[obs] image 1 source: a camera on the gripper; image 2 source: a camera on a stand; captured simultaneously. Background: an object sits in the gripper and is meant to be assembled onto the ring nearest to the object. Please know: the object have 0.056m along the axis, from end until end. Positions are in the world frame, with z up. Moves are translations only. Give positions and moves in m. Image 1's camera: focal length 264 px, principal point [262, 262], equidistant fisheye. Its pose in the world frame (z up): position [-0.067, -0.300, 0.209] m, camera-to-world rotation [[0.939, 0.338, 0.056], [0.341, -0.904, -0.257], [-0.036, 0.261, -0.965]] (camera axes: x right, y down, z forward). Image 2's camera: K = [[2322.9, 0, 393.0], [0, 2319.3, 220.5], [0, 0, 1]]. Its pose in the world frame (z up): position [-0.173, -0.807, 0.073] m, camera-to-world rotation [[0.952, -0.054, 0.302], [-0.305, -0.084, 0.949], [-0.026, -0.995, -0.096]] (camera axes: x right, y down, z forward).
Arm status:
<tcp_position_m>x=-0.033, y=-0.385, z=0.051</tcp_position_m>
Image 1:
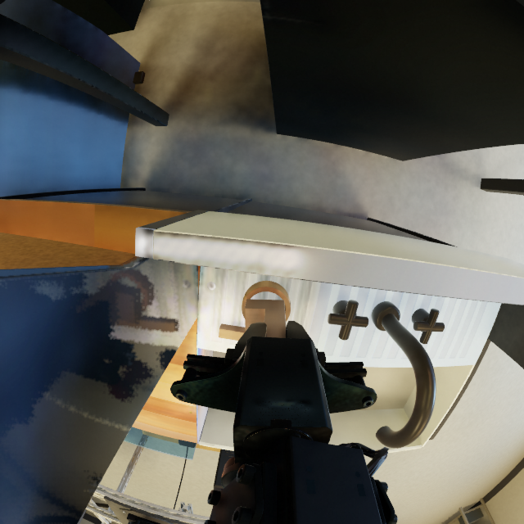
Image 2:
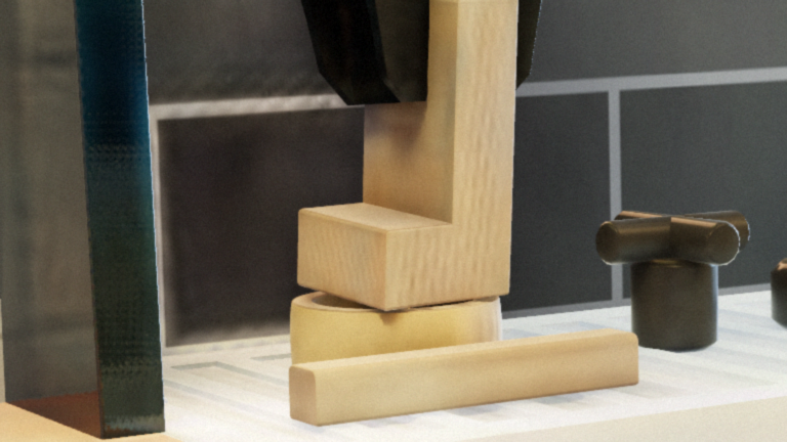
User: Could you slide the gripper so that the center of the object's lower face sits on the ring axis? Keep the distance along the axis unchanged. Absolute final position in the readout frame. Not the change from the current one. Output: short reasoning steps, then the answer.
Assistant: Now at x=-0.033, y=-0.385, z=0.051
Move by x=0.000, y=0.003, z=0.000
x: -0.033 + 0.000 = -0.033
y: -0.385 + 0.003 = -0.382
z: 0.051 + 0.000 = 0.051
=> x=-0.033, y=-0.382, z=0.051
